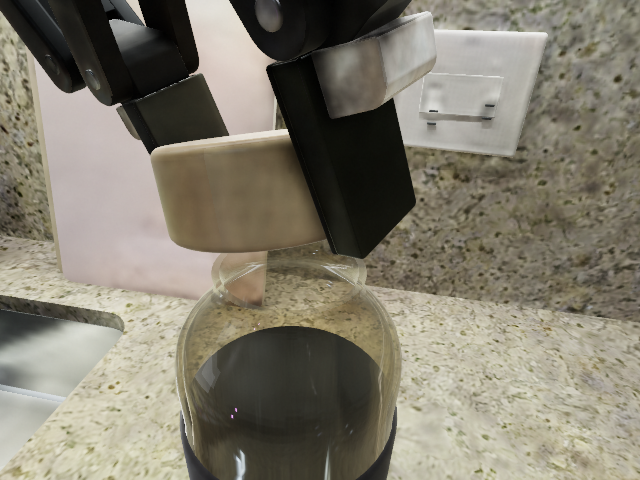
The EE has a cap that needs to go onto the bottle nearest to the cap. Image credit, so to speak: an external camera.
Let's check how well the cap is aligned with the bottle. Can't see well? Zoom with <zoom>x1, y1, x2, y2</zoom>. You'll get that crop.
<zoom>100, 0, 450, 350</zoom>
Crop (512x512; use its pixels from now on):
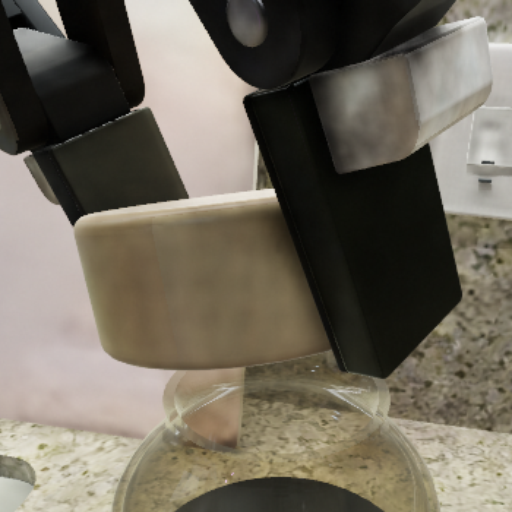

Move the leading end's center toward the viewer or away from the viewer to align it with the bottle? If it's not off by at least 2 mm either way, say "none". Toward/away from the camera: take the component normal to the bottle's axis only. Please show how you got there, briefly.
Leading end at [257, 324], bottle at [278, 389]
Gap along the axis ≈ 13.8 mm
Pushed straight on, it lands at [259, 392]
Its miss has a component of 3.5 px toward the viewer
Scale that way ≈ 3.0 px/mm
Offset = 3.5 / 3.0 = 1.2 mm
=> none

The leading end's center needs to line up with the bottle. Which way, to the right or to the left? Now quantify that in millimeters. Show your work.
Leading end at [257, 324], bottle at [278, 389]
Gap along the axis ≈ 13.8 mm
Pushed straight on, it lands at [259, 392]
Its miss has a component of 19.3 px to the left
Scale that way ≈ 5.52 px/mm
Offset = 19.3 / 5.52 = 3.5 mm
=> 3.5 mm right

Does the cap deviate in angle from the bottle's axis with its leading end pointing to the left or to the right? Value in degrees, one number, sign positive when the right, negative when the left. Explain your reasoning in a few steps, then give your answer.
Leading end at [257, 324]
20 mm back along its center line: [239, 203]
If it were straight, that would be at [255, 206]
The difference has a component of 16.7 px to the left
At about 6.48 px/mm, that's 16.7 / 6.48 = 2.6 mm
Its top leans asin(2.6 / 20) = 7° that way, so its leading end points to the right
=> 7

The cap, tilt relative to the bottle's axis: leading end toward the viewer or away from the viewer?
Toward

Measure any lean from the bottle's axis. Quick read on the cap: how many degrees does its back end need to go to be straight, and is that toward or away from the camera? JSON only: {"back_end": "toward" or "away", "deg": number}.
{"back_end": "toward", "deg": 12}

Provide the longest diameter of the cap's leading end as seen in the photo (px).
305

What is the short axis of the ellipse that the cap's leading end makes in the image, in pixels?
76

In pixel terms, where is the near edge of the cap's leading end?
[249, 373]

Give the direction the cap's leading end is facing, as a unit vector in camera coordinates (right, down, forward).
[0.11, 0.95, 0.30]

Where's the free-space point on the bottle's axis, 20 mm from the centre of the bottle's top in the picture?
[278, 287]

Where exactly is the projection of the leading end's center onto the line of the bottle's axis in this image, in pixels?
[278, 321]
